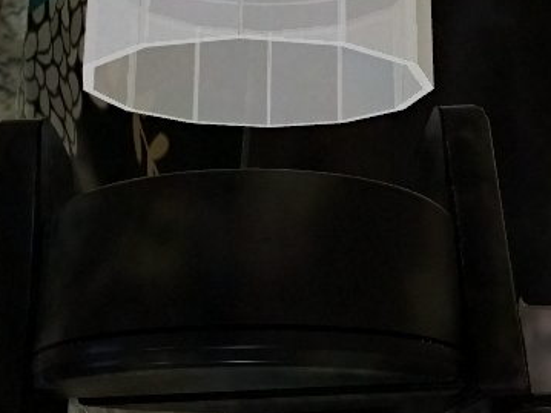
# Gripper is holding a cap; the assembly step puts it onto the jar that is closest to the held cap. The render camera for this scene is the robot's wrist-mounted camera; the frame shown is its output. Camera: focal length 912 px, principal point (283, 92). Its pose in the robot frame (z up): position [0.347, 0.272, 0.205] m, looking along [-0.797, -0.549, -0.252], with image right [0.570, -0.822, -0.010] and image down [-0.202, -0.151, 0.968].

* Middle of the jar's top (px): (256, 89)
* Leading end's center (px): (251, 233)
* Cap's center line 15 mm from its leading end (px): (250, 349)
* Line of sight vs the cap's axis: 75 degrees
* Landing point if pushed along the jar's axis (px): (253, 95)
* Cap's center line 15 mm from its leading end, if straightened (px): (249, 351)

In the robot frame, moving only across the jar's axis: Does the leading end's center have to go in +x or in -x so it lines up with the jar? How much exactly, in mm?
+x, 2.9 mm

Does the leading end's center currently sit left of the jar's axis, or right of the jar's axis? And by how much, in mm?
Left, 0.4 mm

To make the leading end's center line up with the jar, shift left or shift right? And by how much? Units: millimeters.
Right, 0.4 mm

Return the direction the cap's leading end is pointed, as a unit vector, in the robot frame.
[-0.15, -0.08, -0.99]

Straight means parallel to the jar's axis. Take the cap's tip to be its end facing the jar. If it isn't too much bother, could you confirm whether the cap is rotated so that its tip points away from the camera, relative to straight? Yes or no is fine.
Yes

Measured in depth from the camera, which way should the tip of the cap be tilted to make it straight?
Toward the camera

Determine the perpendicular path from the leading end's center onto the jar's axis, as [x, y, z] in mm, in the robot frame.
[2.9, 1.3, 0.0]

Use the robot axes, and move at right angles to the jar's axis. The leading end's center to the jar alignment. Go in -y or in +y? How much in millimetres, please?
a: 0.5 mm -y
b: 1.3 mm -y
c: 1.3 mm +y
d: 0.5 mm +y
c

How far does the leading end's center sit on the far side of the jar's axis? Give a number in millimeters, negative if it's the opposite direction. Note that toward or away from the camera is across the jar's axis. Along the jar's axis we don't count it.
3.1

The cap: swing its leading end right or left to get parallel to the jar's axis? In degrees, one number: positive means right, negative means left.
1
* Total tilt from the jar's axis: 10 degrees
